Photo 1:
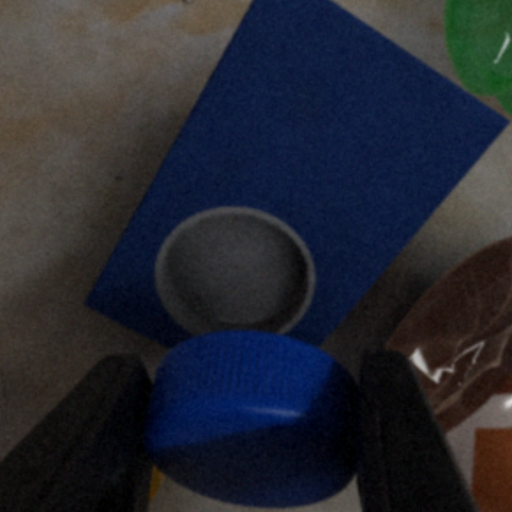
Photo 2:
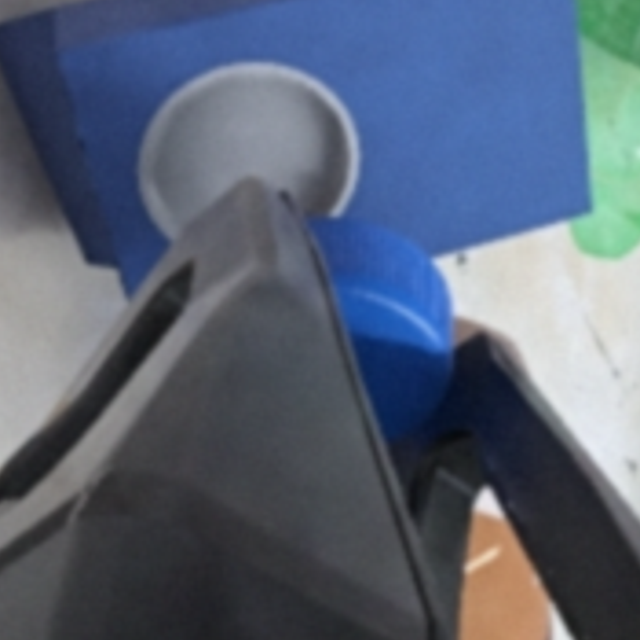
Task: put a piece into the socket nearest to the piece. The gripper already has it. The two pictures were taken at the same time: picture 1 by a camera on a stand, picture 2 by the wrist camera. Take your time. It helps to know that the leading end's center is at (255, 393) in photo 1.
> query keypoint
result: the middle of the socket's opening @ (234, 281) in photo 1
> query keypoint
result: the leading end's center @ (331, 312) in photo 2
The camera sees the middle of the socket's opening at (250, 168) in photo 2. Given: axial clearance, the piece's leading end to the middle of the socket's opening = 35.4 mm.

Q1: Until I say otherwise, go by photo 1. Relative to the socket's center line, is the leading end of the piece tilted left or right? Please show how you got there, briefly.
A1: Leading end at (255, 393)
10 mm back along its center line: (247, 458)
If it were straight, that would be at (253, 445)
The difference has a component of 4.3 px left
At about 7.62 px/mm, that's 4.3 / 7.62 = 0.6 mm
Its back end leans asin(0.6 / 10) = 3° that way, so its leading end points right
So: right
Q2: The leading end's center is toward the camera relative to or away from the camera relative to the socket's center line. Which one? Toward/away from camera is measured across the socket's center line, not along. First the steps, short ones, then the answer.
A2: Photo 1: leading end at (255, 393), socket at (234, 281)
Photo 2: leading end at (331, 312), socket at (250, 168)
Let g be the gap along the axis, d the offset away from photo 1's camera, and s the offset to the right in photo 1
s ≈ 5.2 mm
In photo 1 it looks 15.9 mm out along the axis: 0.5 g + 0.86 d - 0.04 s = 15.9
In photo 2 it looks 3.7 mm across the axis (right is positive): -0.93 d + 0.38 s = 3.7
Solving: g = 35.4 mm, d = -1.9 mm
So: toward
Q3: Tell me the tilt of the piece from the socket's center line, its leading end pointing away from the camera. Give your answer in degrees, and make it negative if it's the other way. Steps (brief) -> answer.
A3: Leading end at (255, 393)
10 mm back along its center line: (247, 458)
If it were straight, that would be at (253, 445)
The difference has a component of 16.3 px away from the camera
At about 5.54 px/mm, that's 16.3 / 5.54 = 2.9 mm
Its back end leans asin(2.9 / 10) = 17° that way, so its leading end points toward the camera
So: -17
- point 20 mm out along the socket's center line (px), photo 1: (227, 338)
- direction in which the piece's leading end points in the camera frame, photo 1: [0.14, -0.68, 0.72]
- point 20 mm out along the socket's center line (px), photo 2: (272, 234)
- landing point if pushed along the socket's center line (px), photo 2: (281, 183)
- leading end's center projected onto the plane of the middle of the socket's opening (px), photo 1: (260, 275)
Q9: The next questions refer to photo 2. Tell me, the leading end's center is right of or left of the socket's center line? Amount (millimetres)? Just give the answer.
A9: 3.7 mm right
